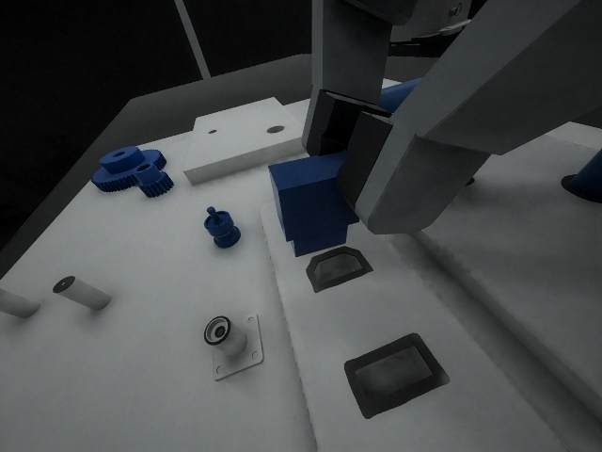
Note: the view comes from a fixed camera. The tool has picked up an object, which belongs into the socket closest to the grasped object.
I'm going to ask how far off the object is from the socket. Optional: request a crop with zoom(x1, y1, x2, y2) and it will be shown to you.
zoom(190, 130, 380, 320)
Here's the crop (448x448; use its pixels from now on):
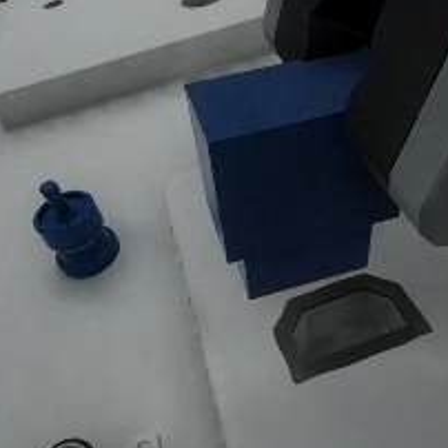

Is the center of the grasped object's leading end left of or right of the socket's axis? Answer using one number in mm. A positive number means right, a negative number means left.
-5.9

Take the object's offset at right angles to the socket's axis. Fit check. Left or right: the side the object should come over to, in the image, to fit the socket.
Right

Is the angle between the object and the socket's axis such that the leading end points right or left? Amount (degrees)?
left, 5.2°

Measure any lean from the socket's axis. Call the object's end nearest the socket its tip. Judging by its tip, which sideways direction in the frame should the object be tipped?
Right

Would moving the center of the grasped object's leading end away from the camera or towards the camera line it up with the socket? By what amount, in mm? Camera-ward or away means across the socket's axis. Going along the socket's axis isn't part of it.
away, 1.8 mm

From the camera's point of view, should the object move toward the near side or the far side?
Toward the far side.

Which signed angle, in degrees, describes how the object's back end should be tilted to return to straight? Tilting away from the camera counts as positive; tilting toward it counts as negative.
-2.0°
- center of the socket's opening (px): (344, 320)
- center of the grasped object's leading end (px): (299, 262)
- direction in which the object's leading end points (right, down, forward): [0.07, 0.72, 0.69]
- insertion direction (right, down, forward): [0.16, 0.69, 0.71]
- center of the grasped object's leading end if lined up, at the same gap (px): (340, 248)
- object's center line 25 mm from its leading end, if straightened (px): (274, 110)
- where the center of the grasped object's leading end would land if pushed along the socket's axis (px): (311, 332)
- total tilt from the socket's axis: 5.6°
